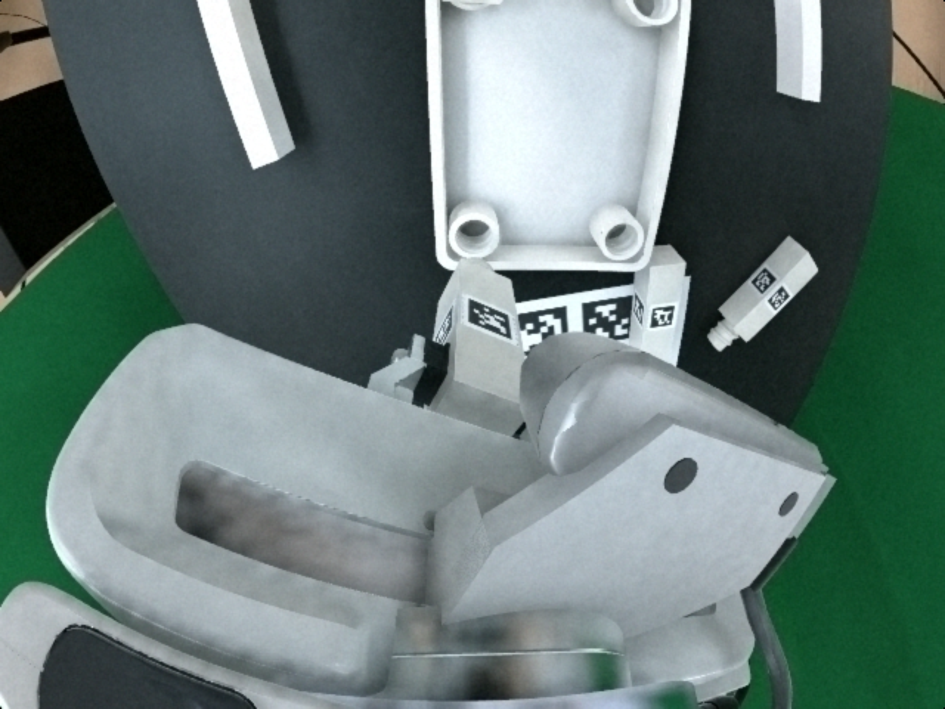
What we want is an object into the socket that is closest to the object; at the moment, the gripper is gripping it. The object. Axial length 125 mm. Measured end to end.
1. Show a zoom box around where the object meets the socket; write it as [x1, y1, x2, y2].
[380, 200, 560, 380]
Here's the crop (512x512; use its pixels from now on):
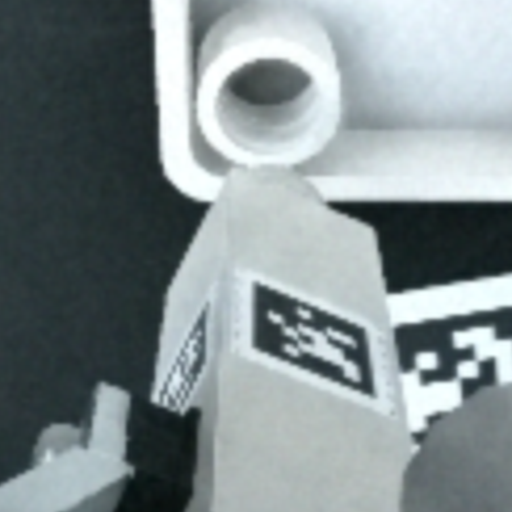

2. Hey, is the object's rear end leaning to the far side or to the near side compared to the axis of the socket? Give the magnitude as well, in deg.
5° to the near side

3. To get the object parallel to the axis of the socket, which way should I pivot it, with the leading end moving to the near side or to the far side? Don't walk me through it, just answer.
near side

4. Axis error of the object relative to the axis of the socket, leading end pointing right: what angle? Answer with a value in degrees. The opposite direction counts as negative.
1

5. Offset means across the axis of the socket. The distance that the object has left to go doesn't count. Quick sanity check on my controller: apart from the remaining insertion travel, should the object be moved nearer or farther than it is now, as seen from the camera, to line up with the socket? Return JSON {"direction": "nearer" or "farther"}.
{"direction": "nearer"}

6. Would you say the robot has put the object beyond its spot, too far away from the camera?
Yes

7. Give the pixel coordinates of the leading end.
(268, 204)

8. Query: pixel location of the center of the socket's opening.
(268, 107)

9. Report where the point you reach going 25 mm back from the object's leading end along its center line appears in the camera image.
(269, 258)

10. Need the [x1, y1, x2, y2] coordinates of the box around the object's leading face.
[221, 161, 316, 246]

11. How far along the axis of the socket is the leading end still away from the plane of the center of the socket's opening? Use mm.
24.3 mm

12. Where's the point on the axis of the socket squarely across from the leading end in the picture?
(272, 156)
